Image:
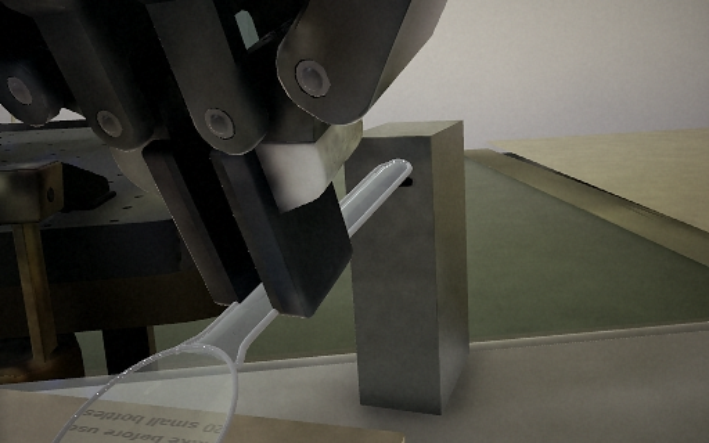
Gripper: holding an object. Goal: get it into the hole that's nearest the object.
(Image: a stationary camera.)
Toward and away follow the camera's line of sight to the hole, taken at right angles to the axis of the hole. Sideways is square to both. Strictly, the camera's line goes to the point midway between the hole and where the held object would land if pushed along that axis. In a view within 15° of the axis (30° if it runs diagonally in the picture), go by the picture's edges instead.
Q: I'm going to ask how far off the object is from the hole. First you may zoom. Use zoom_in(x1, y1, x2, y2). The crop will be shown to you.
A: zoom_in(290, 120, 430, 260)
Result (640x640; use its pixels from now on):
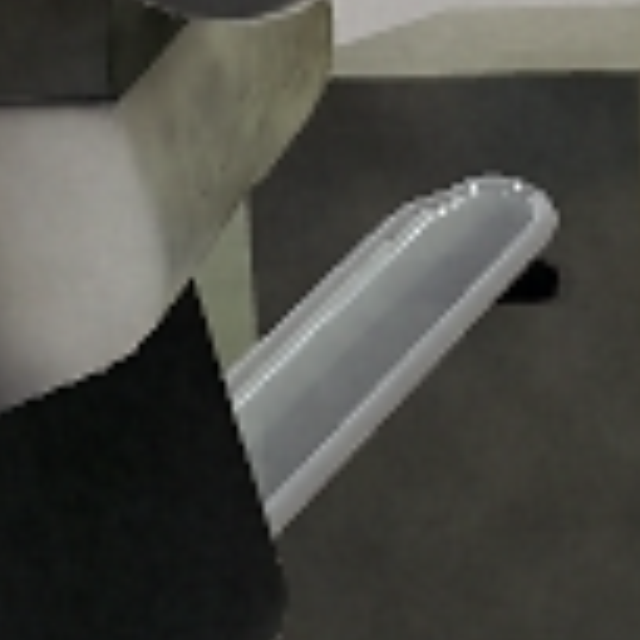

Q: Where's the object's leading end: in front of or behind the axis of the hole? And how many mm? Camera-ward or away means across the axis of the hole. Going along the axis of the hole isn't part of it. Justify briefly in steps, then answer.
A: Leading end at (500, 188), hole at (467, 277)
Gap along the axis ≈ 1.4 mm
Pushed straight in, it lands at (507, 184)
Its miss has a component of 80.8 px toward the viewer
Scale that way ≈ 16.0 px/mm
Offset = 80.8 / 16.0 = 5.0 mm
So: 5.0 mm in front

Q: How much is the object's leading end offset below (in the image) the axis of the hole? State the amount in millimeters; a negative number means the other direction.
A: -3.6

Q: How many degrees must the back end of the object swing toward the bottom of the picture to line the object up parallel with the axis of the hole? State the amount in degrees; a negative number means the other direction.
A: -10

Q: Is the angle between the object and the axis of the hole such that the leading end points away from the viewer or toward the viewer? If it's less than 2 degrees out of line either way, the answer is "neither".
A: toward

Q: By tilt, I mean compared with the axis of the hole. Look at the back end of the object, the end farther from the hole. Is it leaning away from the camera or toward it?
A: Away

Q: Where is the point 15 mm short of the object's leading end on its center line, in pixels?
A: (387, 306)

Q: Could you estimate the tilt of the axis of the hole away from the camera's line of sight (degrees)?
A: 20

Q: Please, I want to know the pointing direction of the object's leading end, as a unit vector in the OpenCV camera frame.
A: [0.47, -0.49, 0.73]

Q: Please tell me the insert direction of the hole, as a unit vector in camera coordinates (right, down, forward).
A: [0.34, -0.23, 0.91]

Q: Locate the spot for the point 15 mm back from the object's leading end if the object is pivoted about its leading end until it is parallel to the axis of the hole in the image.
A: (423, 230)

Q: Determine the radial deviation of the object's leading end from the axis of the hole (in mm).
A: 6.2
